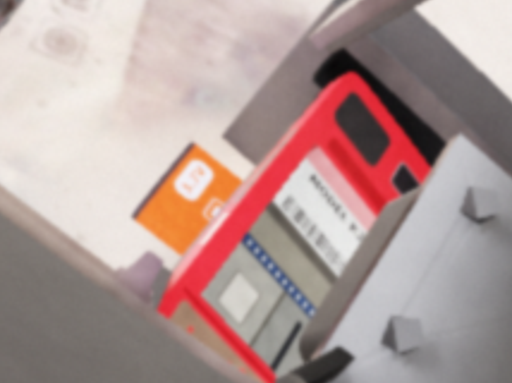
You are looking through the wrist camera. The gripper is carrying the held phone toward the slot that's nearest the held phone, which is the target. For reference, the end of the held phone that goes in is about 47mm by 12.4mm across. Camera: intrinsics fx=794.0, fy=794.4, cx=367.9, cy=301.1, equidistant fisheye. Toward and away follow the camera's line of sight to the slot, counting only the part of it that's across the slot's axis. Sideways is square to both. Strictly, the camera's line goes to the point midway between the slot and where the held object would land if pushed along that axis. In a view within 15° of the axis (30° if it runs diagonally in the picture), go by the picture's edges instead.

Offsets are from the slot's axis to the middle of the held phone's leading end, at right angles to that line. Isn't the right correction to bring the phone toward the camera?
Yes
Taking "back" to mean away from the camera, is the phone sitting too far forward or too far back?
too far back
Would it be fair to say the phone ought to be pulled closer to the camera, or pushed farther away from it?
pulled
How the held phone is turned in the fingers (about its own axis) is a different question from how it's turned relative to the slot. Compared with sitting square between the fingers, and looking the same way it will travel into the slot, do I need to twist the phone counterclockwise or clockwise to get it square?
counterclockwise
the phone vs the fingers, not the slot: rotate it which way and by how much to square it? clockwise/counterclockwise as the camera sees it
counterclockwise, 13°
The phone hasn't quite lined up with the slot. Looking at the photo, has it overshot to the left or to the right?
It has overshot to the right.
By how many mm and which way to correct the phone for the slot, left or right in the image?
2.6 mm left
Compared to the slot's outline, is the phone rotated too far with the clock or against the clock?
with
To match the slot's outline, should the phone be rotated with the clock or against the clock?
against
